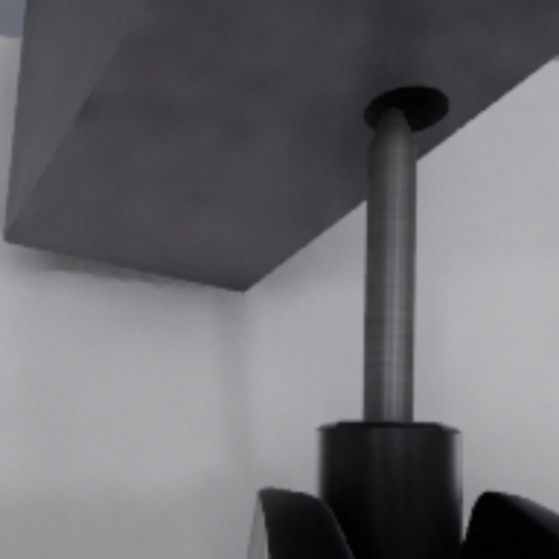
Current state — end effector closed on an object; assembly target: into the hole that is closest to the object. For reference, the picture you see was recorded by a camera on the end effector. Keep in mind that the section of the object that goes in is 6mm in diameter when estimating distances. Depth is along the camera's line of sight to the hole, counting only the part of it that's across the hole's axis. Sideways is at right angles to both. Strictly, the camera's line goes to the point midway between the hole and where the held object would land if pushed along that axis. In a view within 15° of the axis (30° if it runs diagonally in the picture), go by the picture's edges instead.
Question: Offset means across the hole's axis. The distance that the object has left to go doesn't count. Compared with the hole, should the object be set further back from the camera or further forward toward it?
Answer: Further back

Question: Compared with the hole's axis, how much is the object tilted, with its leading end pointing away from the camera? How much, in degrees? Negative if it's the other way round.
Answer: -13

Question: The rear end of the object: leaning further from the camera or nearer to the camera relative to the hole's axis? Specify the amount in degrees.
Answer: further, 13°

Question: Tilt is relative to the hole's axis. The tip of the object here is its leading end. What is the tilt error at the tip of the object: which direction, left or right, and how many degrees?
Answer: Right, 3°

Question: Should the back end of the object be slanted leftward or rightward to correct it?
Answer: It should be slanted rightward.

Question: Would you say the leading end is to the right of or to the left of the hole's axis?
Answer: left
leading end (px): (392,109)
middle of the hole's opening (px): (405,111)
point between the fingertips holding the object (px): (369,551)
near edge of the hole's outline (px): (404,86)
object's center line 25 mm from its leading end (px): (389,304)

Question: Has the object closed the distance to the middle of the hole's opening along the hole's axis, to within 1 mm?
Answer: yes
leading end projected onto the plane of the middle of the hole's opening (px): (392,104)
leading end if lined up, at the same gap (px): (406,116)
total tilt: 13°
